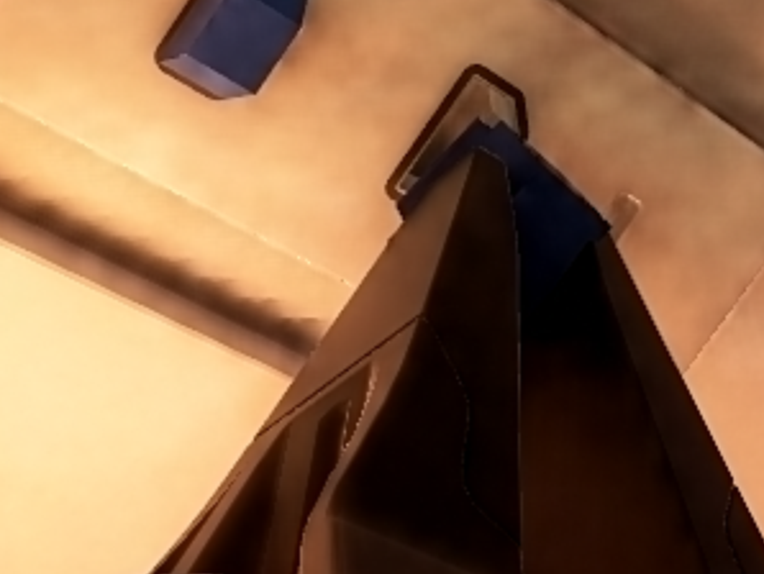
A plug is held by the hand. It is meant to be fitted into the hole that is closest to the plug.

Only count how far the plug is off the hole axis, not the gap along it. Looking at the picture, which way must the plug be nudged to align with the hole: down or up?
Up

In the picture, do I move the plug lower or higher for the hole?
Move it higher in the picture.

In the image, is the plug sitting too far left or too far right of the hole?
Left

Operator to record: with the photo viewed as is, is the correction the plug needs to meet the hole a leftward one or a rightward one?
Rightward

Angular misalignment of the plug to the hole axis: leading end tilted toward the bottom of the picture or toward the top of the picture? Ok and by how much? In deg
0°

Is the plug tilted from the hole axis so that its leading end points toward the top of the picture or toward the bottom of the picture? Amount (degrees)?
0°
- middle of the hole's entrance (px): [465, 150]
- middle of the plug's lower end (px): [456, 177]
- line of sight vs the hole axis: 26°
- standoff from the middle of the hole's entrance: 3.7 mm
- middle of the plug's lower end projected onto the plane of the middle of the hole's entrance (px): [449, 168]
